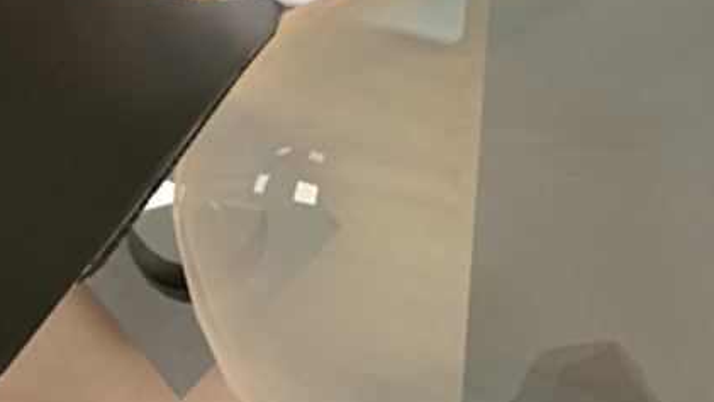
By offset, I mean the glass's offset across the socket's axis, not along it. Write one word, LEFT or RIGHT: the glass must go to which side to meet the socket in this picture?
RIGHT
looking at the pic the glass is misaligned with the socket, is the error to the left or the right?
to the left
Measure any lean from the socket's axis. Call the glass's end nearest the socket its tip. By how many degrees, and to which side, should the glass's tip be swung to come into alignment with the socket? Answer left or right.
3 degrees, right
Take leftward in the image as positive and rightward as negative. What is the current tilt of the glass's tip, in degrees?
3°
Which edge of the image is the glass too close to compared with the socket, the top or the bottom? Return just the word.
top
